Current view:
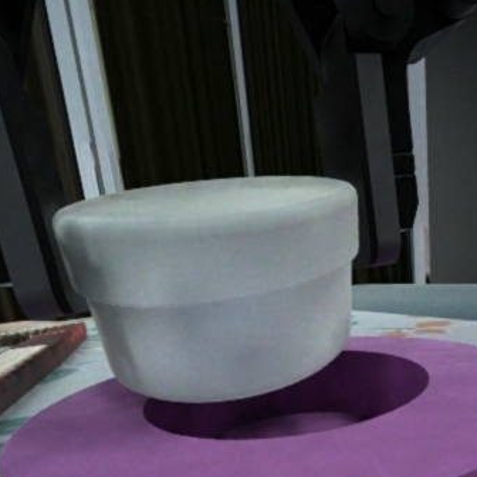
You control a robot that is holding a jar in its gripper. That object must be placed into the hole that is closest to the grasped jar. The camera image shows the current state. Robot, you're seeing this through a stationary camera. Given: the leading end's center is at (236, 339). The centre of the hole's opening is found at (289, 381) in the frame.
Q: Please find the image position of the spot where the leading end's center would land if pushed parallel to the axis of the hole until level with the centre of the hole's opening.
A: (242, 379)
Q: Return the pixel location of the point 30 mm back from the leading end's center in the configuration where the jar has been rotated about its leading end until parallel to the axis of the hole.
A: (217, 193)
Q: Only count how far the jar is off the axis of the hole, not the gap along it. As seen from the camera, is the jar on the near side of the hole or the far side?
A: far
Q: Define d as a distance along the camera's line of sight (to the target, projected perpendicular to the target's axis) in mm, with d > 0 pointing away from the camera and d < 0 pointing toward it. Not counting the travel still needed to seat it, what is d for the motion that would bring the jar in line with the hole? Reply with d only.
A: -7
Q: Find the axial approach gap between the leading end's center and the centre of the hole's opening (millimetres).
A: 9 mm
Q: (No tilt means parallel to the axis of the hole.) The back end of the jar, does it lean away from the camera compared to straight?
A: No
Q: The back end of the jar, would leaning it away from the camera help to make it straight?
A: Yes
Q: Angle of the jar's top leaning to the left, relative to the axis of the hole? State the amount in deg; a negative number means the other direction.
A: 1.3
